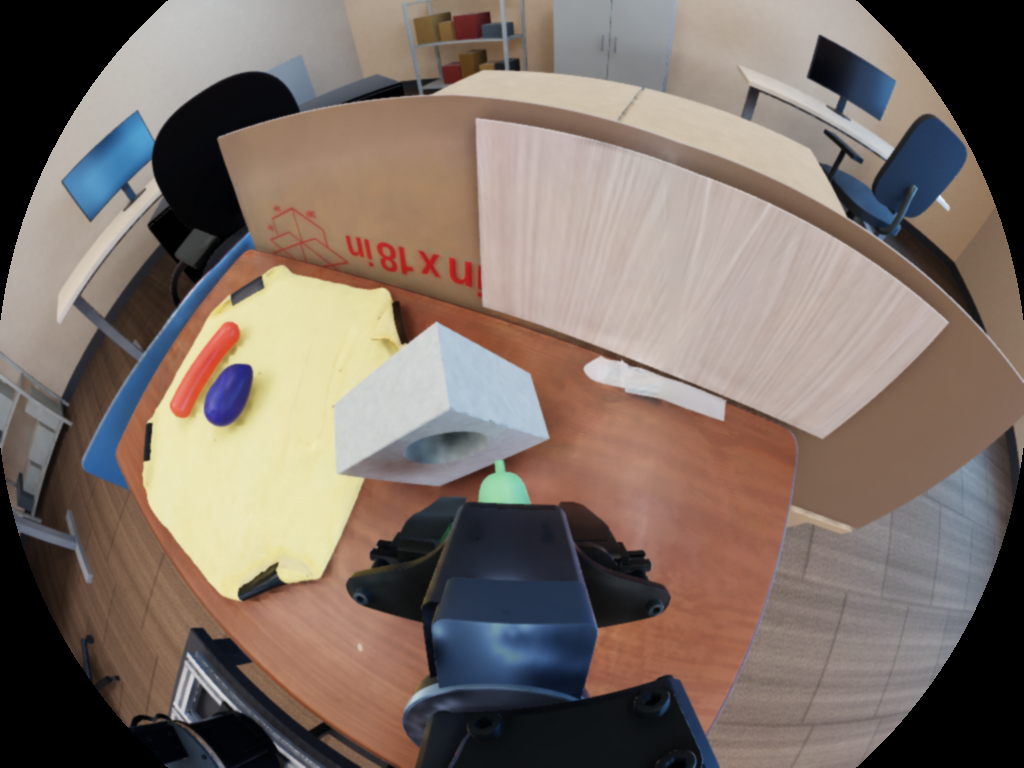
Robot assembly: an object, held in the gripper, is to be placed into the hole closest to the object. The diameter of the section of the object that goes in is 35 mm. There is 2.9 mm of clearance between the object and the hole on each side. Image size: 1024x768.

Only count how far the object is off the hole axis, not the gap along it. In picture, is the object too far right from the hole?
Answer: Yes
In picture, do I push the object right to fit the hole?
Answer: No
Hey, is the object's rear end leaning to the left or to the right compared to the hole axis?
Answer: left
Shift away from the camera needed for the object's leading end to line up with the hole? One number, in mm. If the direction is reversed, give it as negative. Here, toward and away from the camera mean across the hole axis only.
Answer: -0.1
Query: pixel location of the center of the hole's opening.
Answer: [446, 449]
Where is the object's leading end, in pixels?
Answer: [499, 460]
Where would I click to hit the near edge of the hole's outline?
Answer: [440, 433]
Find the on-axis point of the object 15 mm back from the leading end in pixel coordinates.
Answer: [502, 492]
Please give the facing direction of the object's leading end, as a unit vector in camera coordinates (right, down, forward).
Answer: [-0.11, -0.86, 0.50]
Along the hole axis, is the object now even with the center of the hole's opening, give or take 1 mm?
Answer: no
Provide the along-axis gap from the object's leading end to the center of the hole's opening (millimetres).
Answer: 10.3 mm
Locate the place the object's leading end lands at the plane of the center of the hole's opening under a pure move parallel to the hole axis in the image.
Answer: [494, 439]
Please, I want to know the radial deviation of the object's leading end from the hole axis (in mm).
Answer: 22.7 mm
